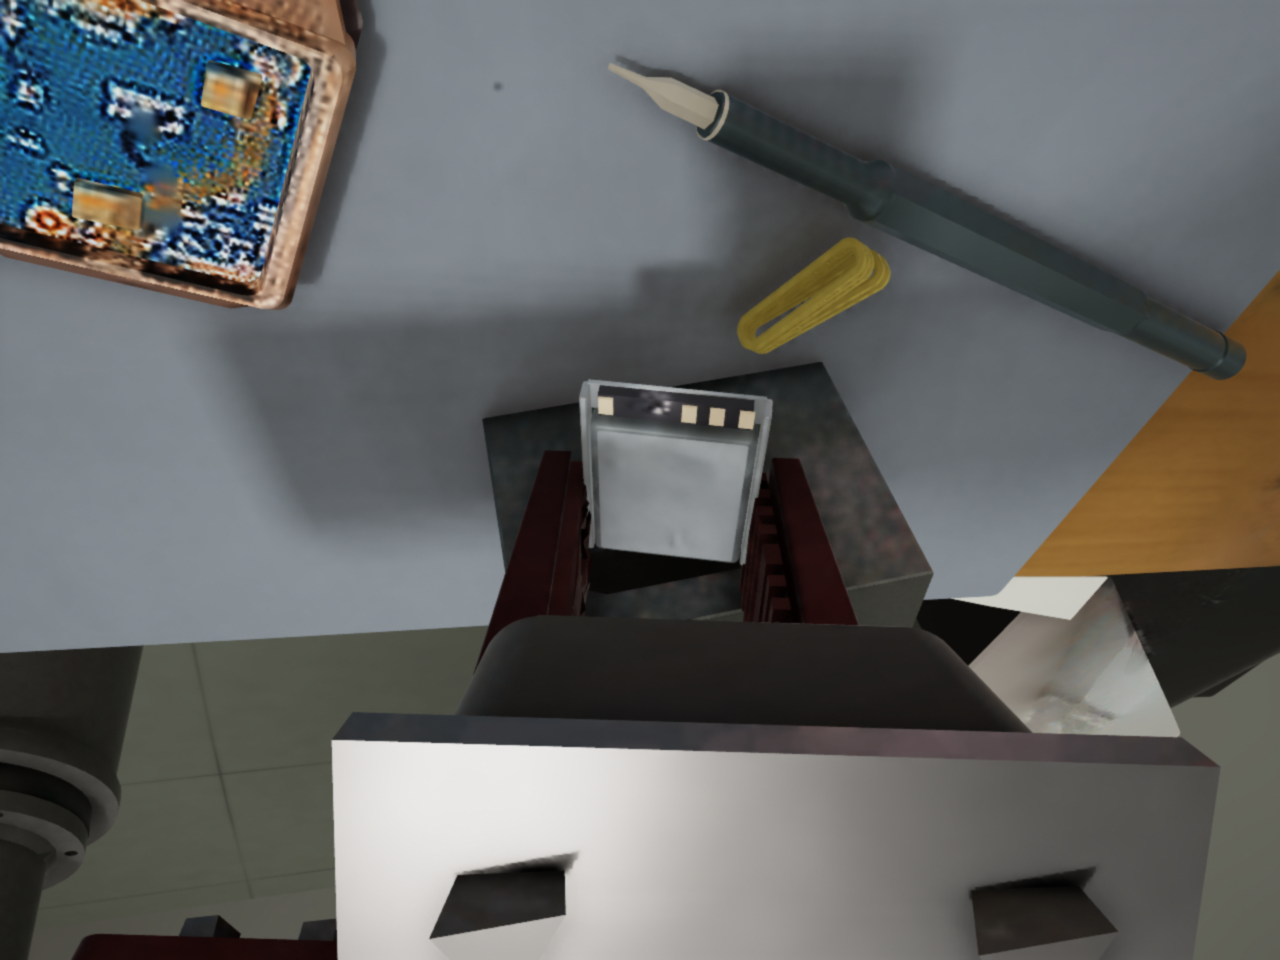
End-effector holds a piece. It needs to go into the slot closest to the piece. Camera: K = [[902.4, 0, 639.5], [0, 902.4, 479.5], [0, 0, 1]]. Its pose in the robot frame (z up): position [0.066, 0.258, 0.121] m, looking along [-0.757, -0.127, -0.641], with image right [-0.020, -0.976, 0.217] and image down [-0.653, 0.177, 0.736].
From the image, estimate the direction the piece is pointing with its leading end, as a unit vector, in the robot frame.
[-1.00, 0.03, -0.01]
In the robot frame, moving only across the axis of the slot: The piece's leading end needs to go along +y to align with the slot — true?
no
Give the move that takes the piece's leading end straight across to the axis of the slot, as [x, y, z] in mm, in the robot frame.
[0.0, -1.2, -3.6]
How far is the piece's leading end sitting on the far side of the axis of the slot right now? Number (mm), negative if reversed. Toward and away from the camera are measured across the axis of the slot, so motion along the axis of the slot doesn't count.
-3.8
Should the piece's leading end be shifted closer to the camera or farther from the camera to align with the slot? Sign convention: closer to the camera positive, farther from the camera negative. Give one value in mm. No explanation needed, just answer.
-3.8
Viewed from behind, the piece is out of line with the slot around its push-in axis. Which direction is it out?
Clockwise
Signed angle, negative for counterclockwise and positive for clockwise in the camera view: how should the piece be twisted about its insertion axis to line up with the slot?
-20°
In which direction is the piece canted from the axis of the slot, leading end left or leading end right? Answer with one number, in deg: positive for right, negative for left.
-2
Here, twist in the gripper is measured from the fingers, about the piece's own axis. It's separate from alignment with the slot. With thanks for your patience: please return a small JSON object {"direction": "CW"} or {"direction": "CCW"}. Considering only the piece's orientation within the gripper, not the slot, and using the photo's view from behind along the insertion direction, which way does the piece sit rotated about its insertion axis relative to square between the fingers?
{"direction": "CW"}
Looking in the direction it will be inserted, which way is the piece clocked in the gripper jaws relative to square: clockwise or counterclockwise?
Clockwise
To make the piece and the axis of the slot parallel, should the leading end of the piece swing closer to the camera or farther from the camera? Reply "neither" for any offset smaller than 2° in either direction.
neither
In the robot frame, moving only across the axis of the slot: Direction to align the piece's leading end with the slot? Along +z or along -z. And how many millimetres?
-z, 3.6 mm
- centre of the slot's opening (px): (668, 559)
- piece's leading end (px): (667, 550)
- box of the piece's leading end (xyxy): [586, 531, 747, 570]
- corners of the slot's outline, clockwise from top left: (577, 555), (745, 523), (761, 564), (587, 598)
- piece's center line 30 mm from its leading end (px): (675, 404)
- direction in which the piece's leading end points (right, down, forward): [-0.01, 0.65, 0.76]
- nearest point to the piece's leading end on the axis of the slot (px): (669, 530)
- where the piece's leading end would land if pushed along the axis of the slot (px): (666, 579)
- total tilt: 2°
